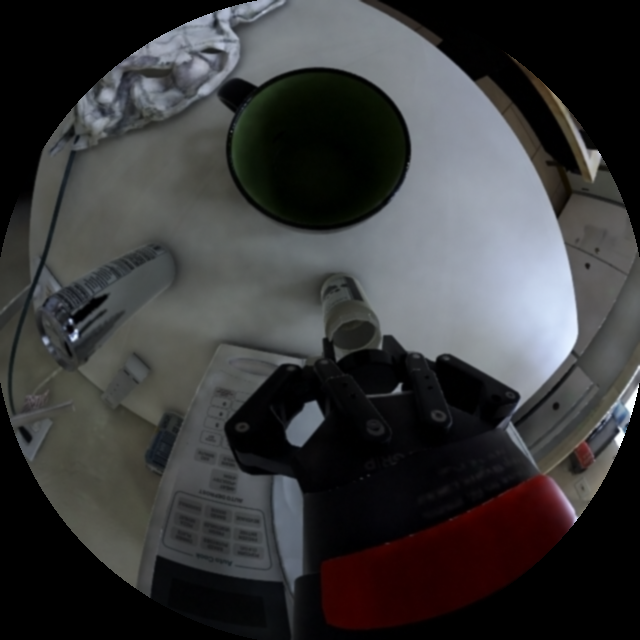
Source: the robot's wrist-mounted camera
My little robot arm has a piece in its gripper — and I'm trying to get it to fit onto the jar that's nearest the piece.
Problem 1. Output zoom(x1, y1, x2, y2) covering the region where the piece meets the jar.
zoom(280, 320, 410, 450)
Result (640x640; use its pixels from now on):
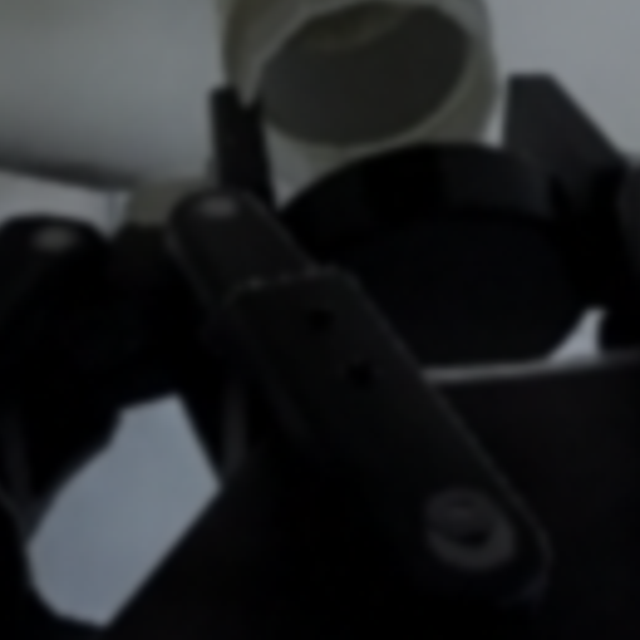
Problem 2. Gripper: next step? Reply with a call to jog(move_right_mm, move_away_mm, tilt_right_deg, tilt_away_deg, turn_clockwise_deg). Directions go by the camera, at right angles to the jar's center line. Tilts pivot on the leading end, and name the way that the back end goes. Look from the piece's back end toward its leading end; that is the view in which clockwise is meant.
jog(-0.1, -11.4, 2, -7, 0)
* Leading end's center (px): [416, 255]
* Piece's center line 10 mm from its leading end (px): [428, 314]
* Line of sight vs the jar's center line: 37 degrees
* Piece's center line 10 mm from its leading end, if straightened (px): [430, 307]
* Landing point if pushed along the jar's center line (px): [390, 161]
